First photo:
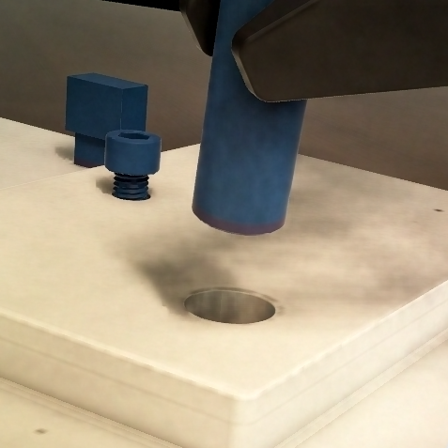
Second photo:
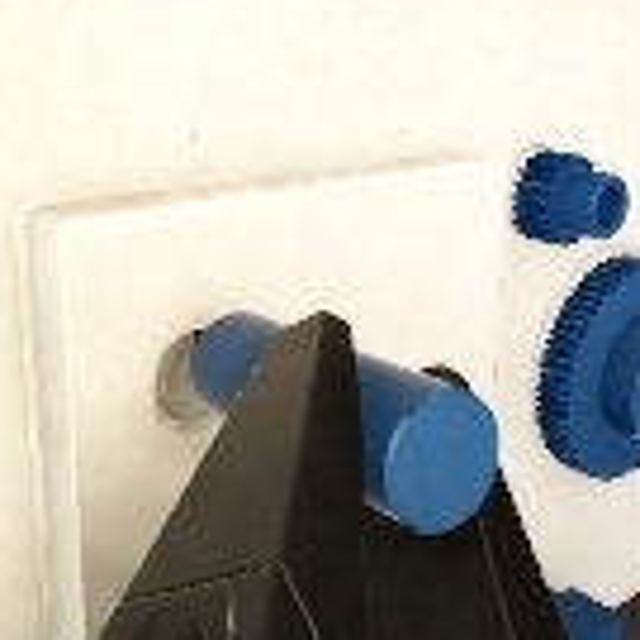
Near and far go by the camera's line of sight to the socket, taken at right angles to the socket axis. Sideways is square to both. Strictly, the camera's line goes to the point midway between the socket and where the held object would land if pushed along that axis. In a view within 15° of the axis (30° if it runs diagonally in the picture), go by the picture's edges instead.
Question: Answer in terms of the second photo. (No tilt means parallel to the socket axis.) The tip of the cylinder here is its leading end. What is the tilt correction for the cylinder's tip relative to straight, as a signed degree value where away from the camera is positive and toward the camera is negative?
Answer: -9°

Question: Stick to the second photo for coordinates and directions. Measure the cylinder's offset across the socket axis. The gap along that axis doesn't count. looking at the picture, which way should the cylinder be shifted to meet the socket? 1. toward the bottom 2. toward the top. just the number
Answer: 1

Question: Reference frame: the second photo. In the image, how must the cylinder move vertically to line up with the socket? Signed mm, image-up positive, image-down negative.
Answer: -4.8 mm

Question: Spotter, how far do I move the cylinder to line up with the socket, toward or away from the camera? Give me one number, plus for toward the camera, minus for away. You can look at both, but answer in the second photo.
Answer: -11.2 mm

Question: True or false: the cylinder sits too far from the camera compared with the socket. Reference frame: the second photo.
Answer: False

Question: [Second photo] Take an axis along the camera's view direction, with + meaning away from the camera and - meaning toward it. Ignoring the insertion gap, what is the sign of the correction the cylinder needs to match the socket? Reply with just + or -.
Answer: +
